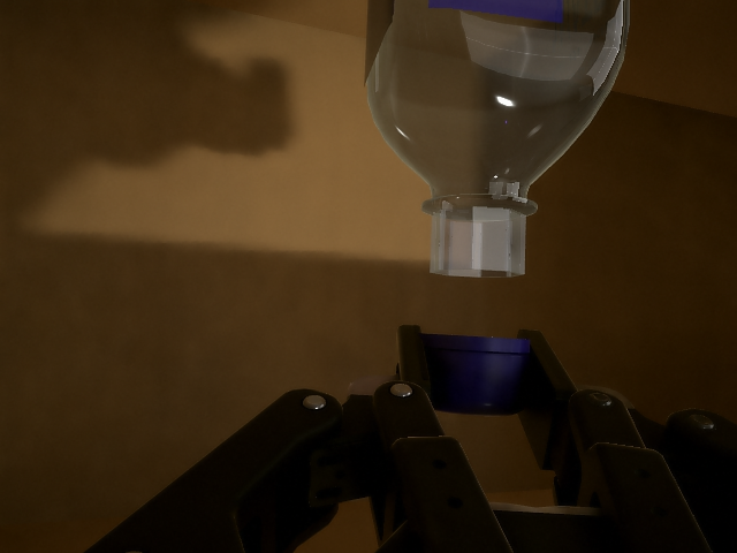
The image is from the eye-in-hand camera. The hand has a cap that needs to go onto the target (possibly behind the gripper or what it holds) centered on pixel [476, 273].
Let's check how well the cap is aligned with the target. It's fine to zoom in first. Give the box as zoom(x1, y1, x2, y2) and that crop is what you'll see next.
zoom(370, 230, 610, 470)
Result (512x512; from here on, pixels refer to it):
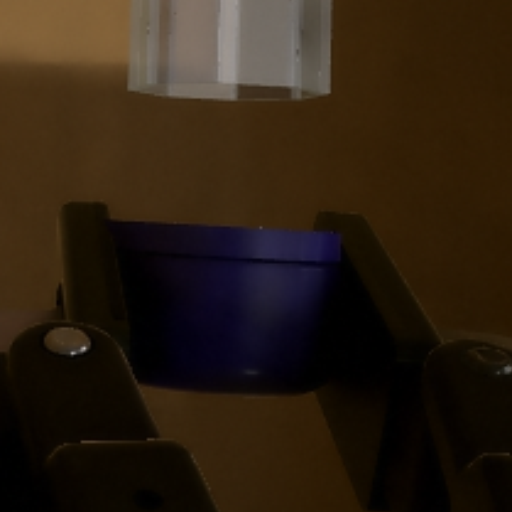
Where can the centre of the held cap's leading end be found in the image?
[219, 226]
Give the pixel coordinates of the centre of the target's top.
[226, 92]
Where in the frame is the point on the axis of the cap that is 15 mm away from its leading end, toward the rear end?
[214, 343]
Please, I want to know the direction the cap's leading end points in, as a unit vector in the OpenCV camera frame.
[0.06, -0.99, 0.09]
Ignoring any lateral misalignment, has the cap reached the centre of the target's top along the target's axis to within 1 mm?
no
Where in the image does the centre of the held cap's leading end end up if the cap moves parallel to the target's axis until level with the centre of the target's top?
[222, 93]
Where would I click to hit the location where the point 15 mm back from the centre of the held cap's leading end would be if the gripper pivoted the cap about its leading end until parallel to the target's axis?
[215, 342]
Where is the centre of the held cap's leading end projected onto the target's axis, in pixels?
[222, 226]
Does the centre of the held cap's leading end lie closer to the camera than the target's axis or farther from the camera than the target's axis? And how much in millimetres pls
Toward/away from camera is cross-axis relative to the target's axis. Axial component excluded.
Hard to tell from this view: somewhere between 10.0 mm closer and 5.0 mm farther. I'd look again from closer, or from another side.
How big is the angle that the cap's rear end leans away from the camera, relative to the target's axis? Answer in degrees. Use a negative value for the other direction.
-1
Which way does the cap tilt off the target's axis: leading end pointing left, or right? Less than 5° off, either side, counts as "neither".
neither
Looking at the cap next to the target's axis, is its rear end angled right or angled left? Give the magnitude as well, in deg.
1° left
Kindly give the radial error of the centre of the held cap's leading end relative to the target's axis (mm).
2.1
